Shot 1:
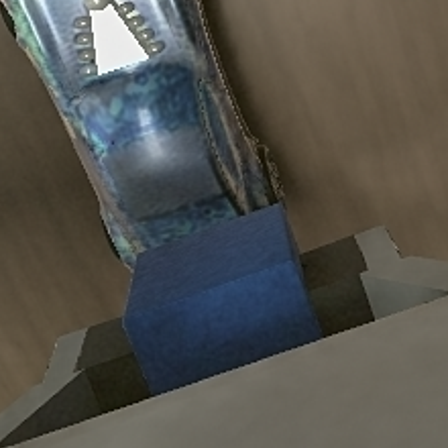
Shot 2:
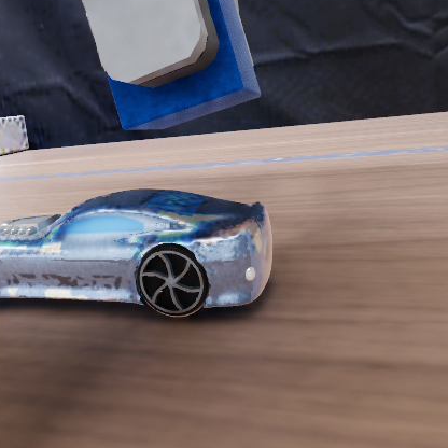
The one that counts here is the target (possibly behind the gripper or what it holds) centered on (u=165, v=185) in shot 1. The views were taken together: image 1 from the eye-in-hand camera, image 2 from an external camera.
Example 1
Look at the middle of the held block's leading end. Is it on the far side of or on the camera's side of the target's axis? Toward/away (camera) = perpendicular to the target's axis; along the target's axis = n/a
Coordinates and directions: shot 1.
Far side
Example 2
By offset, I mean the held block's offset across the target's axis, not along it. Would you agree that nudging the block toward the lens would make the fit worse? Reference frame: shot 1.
No
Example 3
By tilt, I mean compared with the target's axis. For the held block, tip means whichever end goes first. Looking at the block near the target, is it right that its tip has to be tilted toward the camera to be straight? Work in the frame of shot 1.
Yes
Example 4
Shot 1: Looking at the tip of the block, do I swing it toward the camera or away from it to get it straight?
Toward
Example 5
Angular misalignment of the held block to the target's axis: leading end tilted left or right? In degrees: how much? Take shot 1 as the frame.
0°
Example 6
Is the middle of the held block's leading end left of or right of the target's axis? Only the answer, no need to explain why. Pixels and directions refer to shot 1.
Right
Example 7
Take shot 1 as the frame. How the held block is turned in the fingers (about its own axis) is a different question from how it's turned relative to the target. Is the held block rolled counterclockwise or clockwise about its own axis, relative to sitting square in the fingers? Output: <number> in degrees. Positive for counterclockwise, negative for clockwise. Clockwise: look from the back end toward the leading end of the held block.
1
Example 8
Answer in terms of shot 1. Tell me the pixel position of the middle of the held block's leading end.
(234, 295)
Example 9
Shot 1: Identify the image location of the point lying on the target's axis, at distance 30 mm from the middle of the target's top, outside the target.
(155, 292)
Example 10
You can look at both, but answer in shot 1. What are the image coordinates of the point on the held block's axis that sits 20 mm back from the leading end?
(237, 353)
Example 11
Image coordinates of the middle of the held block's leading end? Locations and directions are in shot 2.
(196, 112)
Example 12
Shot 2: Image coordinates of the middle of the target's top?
(128, 193)
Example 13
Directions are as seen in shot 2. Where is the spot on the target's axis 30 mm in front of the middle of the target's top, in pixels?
(111, 51)
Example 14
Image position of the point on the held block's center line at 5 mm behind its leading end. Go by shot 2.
(189, 90)
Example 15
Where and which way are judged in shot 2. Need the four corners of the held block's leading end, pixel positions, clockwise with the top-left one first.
(122, 130), (243, 88), (262, 96), (161, 130)
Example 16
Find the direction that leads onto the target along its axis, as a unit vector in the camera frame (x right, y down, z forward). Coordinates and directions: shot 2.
[0.12, 0.98, 0.16]
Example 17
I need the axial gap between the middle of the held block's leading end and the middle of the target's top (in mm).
15 mm
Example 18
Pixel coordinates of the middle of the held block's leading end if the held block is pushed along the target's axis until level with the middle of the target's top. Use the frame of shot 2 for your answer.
(203, 183)
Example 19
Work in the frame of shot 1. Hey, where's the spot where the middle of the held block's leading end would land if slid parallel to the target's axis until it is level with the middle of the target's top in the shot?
(232, 241)
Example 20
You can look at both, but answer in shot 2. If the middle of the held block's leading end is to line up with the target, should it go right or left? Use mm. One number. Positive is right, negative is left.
-16
